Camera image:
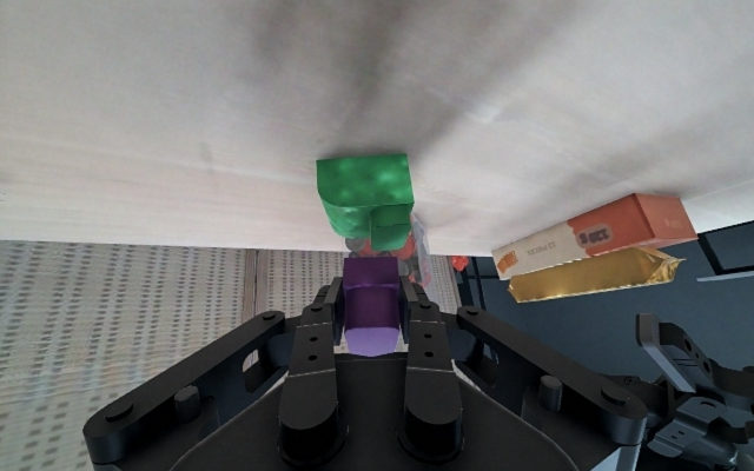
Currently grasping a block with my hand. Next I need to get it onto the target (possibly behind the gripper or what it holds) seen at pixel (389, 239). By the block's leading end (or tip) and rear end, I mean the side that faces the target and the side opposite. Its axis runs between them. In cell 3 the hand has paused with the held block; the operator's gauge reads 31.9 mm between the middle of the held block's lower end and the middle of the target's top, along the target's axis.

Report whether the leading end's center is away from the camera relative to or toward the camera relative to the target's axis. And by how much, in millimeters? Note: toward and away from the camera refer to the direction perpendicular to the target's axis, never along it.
Unclear from this view: somewhere between 13.0 mm toward and 1.0 mm toward. A closer look or another angle would help.
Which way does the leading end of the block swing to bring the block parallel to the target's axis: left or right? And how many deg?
3.0° left
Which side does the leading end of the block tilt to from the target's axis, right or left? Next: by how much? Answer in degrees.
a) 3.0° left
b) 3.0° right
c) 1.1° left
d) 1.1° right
b
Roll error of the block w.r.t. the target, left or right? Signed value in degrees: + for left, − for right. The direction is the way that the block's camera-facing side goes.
-0.5
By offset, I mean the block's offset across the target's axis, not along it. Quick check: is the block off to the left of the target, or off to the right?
It's off to the left.
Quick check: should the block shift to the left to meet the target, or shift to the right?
It should shift to the right.
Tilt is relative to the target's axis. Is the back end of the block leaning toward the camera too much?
Yes
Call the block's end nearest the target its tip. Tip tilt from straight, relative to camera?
18.6° away from the camera.
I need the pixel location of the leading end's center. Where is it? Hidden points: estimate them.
x=371, y=282
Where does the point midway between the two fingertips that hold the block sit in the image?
x=371, y=295
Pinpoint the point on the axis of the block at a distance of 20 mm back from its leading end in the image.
x=371, y=312
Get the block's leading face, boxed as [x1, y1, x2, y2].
[343, 256, 397, 302]
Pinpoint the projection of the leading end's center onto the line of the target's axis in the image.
x=394, y=282
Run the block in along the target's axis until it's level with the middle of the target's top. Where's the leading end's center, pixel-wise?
x=366, y=237
